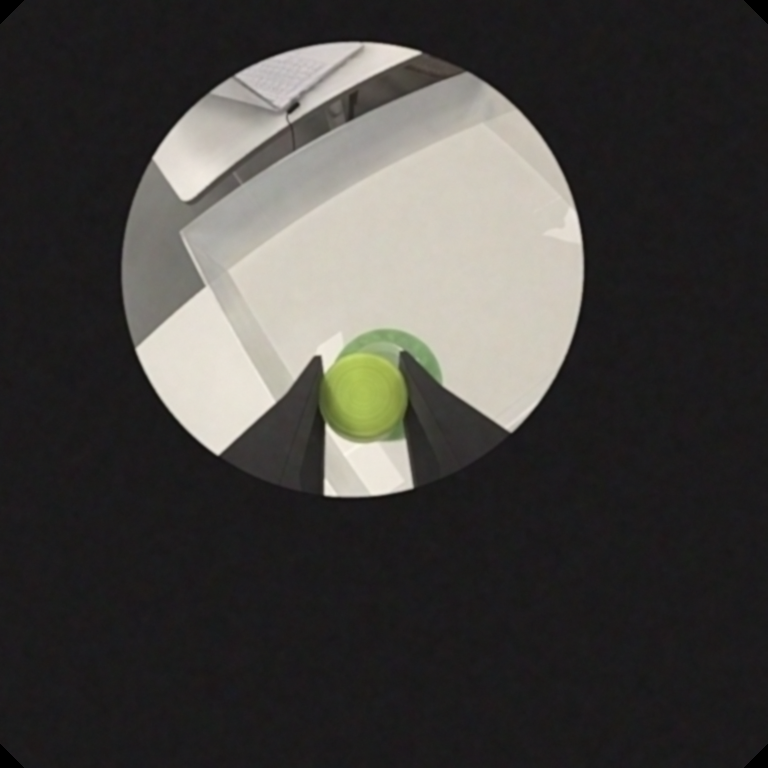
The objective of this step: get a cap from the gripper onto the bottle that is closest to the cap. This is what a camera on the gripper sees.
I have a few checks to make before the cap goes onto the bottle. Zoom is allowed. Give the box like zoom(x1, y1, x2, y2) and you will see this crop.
zoom(260, 300, 450, 490)
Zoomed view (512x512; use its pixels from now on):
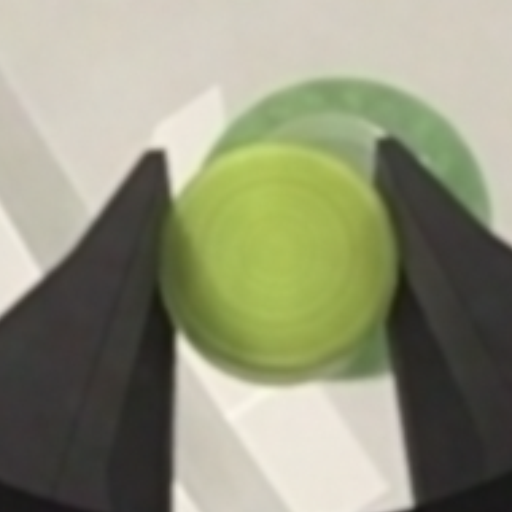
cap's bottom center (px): (278, 274)
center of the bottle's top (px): (321, 194)
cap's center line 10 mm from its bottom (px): (277, 255)
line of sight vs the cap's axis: 13.9 deg
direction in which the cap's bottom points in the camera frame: [-0.04, 0.29, 0.96]
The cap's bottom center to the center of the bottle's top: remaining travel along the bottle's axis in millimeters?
Hard to tell from nearly end-on: roughly 15 to 31 mm. A look from the side would help.
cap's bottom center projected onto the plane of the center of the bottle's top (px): (294, 282)
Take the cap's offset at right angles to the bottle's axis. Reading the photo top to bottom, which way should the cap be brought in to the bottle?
Toward the top
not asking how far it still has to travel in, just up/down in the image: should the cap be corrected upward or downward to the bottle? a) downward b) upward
b
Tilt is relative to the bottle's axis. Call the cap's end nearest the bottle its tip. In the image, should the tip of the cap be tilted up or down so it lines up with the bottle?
up
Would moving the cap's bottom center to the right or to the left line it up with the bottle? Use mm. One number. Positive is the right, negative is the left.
4.1
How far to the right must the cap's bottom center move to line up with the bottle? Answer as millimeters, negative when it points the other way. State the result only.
4.1
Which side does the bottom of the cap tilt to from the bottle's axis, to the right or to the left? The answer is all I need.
left
